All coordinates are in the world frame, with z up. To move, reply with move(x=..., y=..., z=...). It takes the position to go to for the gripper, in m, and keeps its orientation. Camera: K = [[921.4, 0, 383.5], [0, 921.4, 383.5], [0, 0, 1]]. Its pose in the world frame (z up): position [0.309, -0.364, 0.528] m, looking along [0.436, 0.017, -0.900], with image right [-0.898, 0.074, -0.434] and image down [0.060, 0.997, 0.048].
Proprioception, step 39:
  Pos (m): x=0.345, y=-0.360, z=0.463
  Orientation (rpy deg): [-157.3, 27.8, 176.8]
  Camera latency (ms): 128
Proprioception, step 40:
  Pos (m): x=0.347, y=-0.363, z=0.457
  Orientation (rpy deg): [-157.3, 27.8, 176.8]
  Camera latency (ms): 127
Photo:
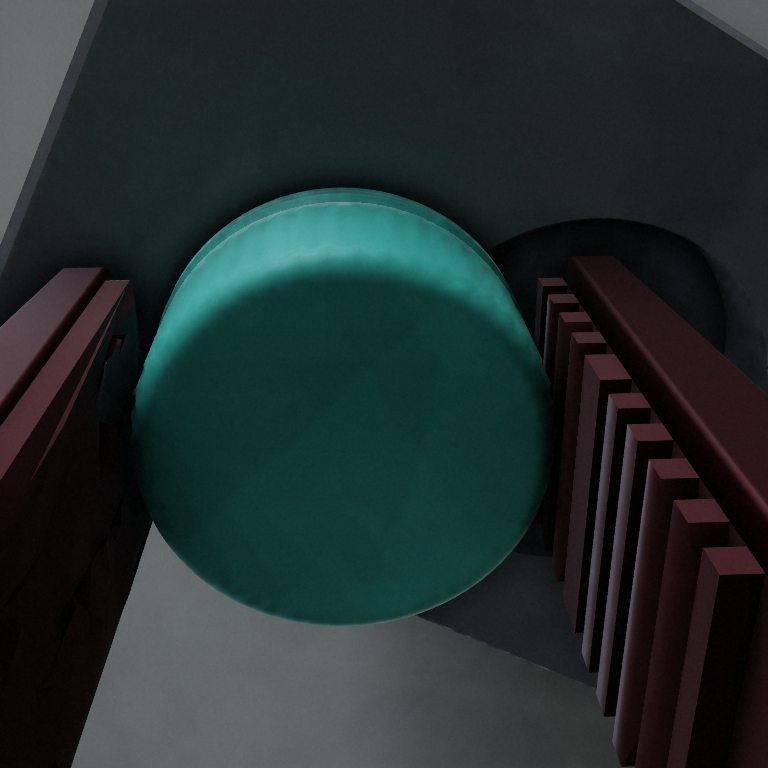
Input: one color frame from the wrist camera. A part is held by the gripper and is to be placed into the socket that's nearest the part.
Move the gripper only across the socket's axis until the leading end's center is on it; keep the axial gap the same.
move(x=0.328, y=-0.358, z=0.445)
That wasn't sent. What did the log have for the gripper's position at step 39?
x=0.345, y=-0.360, z=0.463
